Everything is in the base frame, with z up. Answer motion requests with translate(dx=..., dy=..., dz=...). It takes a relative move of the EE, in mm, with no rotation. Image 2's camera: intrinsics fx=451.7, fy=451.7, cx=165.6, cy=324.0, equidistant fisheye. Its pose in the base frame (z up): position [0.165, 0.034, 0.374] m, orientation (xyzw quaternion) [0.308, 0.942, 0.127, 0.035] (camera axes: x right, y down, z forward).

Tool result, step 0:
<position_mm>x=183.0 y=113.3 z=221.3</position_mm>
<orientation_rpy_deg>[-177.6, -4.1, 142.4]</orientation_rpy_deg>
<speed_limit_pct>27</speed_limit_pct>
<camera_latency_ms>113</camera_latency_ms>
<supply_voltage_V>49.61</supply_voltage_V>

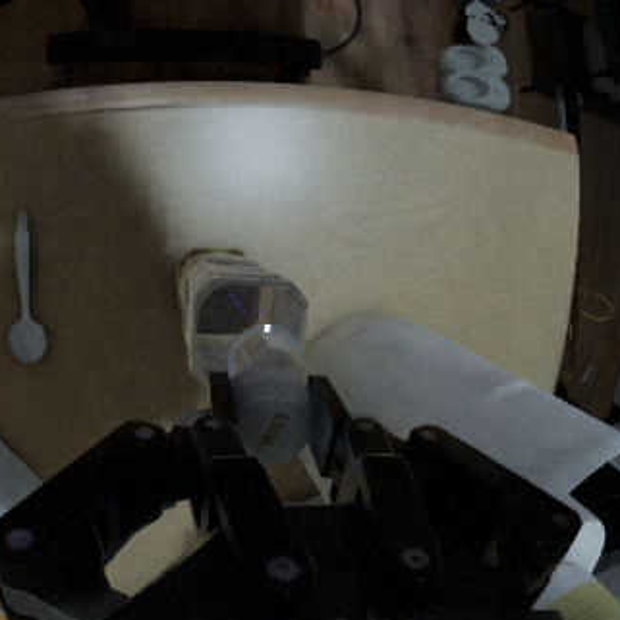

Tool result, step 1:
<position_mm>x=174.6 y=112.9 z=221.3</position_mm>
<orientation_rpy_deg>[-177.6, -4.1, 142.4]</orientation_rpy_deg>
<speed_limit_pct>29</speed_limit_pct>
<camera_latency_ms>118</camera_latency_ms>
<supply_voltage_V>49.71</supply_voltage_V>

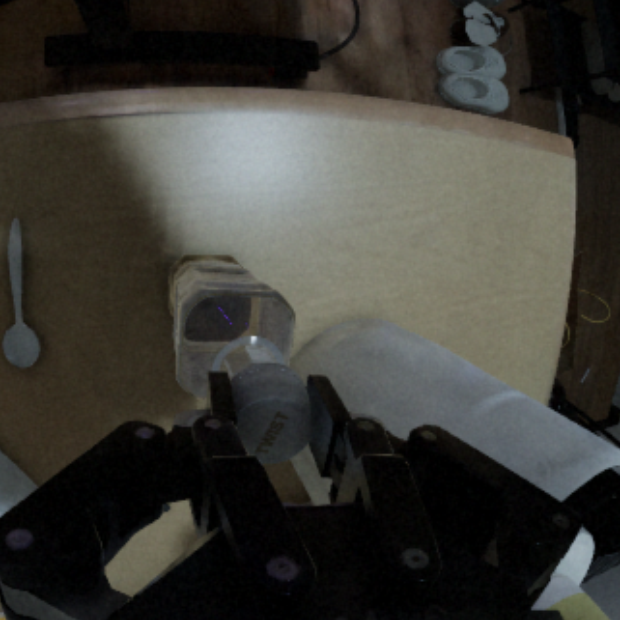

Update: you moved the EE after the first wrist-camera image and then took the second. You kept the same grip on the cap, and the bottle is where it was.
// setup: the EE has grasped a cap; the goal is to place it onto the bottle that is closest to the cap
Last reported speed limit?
29%
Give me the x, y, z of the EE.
x=174.6 y=112.9 z=221.3
